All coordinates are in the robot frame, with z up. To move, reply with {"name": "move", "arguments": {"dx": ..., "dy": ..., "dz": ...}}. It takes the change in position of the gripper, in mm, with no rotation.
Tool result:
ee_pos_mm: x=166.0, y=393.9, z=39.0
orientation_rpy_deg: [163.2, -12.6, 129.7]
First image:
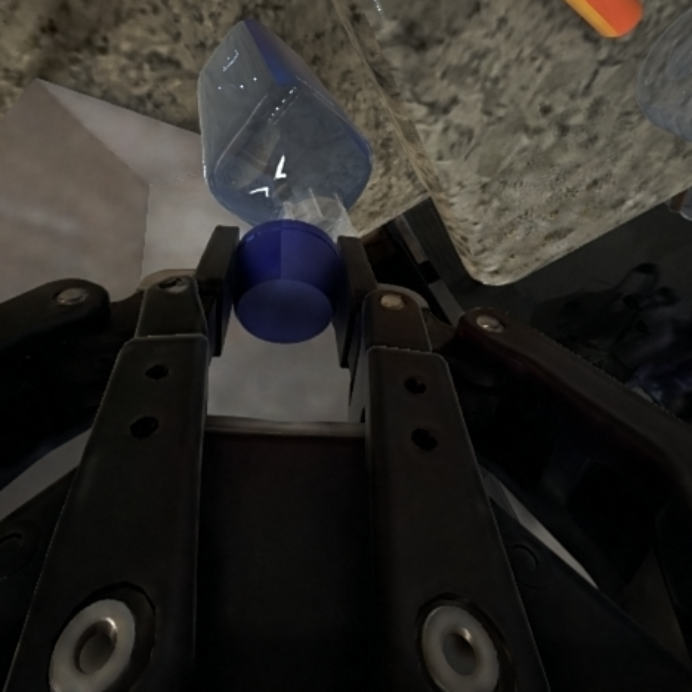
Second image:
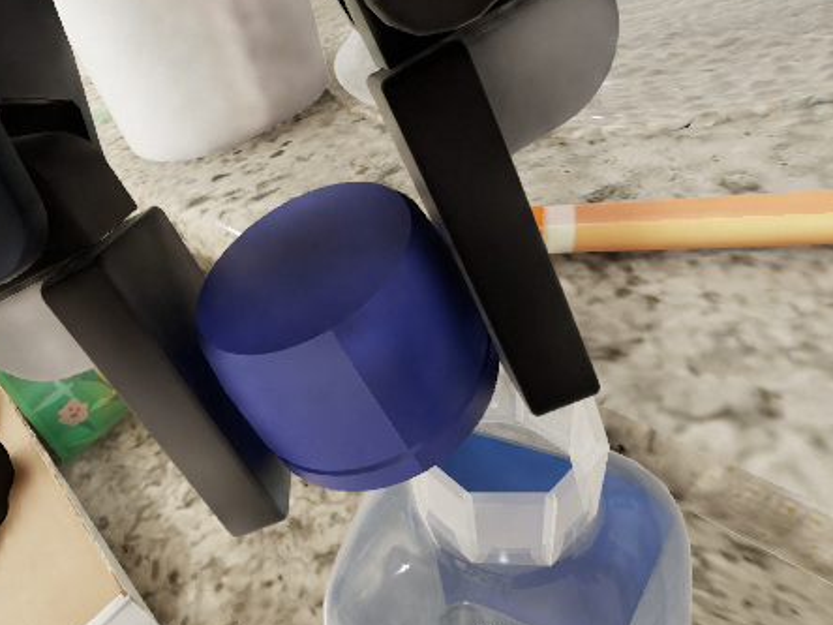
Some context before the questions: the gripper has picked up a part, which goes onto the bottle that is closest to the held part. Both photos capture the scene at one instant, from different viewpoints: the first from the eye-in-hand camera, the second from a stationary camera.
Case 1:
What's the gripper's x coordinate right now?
166.0 mm
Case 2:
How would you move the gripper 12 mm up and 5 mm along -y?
{"name": "move", "arguments": {"dx": 0.0, "dy": -5.0, "dz": 12.0}}
